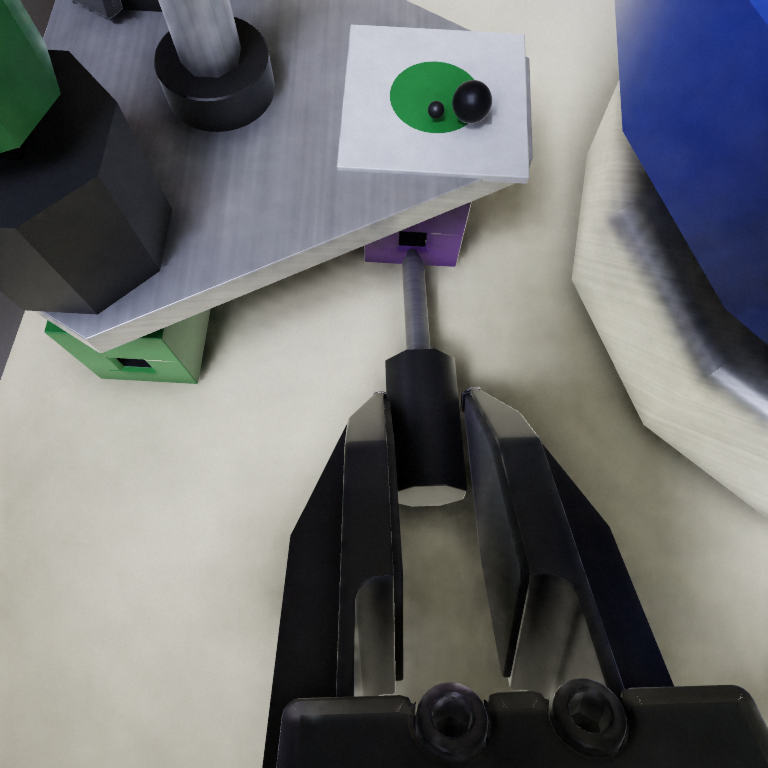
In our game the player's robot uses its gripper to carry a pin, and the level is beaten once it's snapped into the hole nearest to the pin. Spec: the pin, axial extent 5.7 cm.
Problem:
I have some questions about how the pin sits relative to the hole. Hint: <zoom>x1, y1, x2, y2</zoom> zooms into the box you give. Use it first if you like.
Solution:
<zoom>310, 200, 480, 370</zoom>
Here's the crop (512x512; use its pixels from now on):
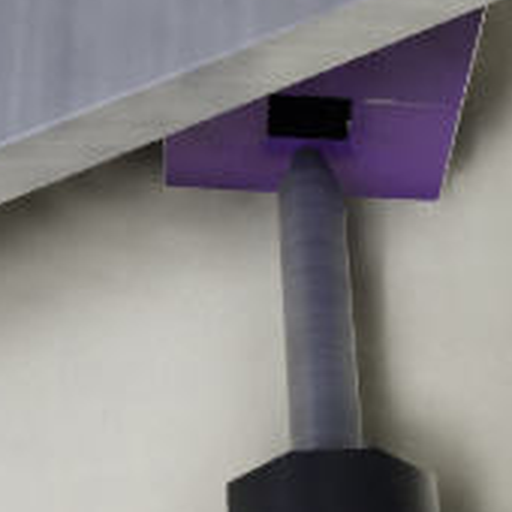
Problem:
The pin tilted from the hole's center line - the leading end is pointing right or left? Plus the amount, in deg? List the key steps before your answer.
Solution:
Leading end at [306, 151]
20 mm back along its center line: [321, 379]
If it were straight, that would be at [294, 393]
The difference has a component of 26.3 px right
At about 14.09 px/mm, that's 26.3 / 14.09 = 1.9 mm
Its tail end leans asin(1.9 / 20) = 5° that way, so its leading end points left
Answer: left, 5°
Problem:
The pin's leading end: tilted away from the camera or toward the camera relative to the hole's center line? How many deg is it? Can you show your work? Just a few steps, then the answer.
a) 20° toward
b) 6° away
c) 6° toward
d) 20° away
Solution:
Leading end at [306, 151]
20 mm back along its center line: [321, 379]
If it were straight, that would be at [294, 393]
The difference has a component of 12.7 px toward the camera
At about 5.99 px/mm, that's 12.7 / 5.99 = 2.1 mm
Its tail end leans asin(2.1 / 20) = 6° that way, so its leading end points away from the camera
Answer: b
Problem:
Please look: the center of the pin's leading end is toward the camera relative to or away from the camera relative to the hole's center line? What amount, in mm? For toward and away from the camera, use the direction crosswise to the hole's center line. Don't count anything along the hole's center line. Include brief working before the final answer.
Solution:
Leading end at [306, 151], hole at [309, 123]
Gap along the axis ≈ 1.4 mm
Pushed straight in, it lands at [307, 135]
Its miss has a component of 12.1 px away from the camera
Scale that way ≈ 7.42 px/mm
Offset = 12.1 / 7.42 = 1.6 mm
Answer: away, 1.6 mm
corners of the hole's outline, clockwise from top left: [268, 97], [352, 101], [348, 148], [267, 144]
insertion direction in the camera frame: [0.06, -0.94, 0.34]
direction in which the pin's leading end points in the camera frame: [-0.03, -0.90, 0.44]
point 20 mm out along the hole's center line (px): [296, 365]
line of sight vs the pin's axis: 52°
